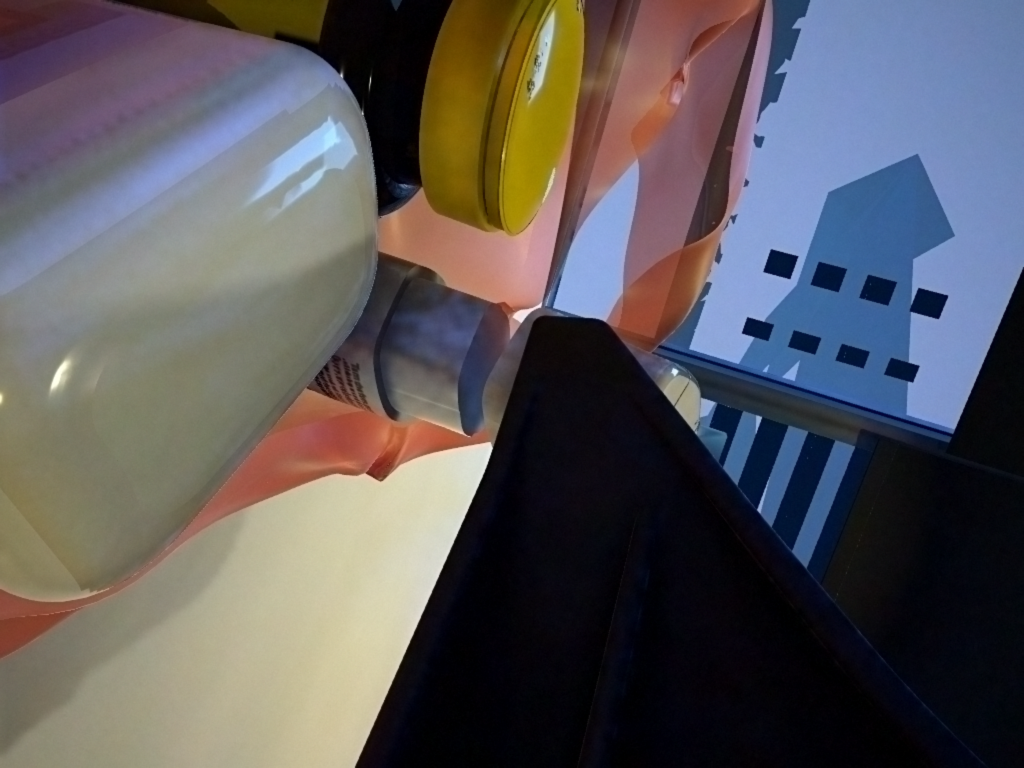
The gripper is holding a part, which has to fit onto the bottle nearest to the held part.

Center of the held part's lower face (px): (542, 396)
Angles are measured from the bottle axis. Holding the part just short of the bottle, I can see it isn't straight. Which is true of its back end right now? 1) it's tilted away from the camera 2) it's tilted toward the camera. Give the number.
2
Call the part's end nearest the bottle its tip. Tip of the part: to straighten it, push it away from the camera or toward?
Toward
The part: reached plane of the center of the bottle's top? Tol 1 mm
No
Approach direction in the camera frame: [-0.93, -0.32, 0.18]
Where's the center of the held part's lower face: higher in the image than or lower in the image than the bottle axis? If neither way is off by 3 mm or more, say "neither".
neither
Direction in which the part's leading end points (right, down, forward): [-0.80, -0.39, 0.46]
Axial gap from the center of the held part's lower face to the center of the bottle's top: 0.0125 m
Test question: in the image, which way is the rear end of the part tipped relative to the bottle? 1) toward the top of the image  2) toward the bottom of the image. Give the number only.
2
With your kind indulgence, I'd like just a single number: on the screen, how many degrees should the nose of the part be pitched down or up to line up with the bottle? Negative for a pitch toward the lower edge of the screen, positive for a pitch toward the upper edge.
-6°
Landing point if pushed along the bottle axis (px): (483, 376)
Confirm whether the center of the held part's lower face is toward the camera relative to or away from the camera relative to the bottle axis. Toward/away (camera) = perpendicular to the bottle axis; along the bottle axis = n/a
Toward
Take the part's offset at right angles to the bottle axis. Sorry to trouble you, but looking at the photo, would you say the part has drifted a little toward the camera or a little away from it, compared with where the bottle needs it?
toward
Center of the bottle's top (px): (486, 374)
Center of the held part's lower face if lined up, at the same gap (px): (544, 394)
